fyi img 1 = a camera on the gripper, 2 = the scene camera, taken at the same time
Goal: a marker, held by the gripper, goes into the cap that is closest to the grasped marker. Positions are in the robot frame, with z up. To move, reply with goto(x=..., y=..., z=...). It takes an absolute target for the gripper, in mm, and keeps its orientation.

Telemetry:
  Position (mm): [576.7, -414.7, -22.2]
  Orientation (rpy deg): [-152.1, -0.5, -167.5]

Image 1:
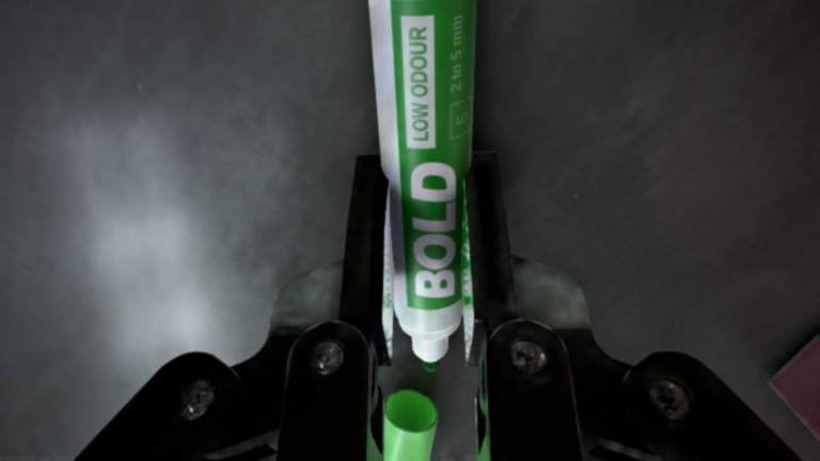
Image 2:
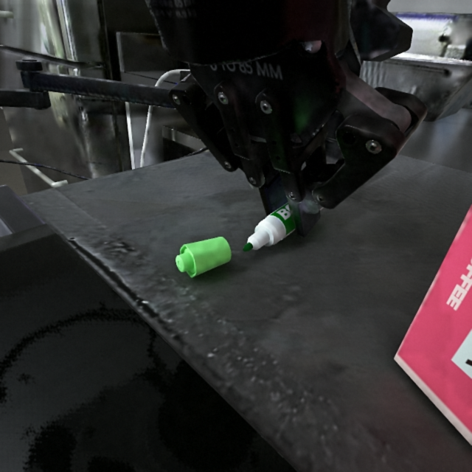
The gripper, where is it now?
[576.7, -414.7, -22.2]
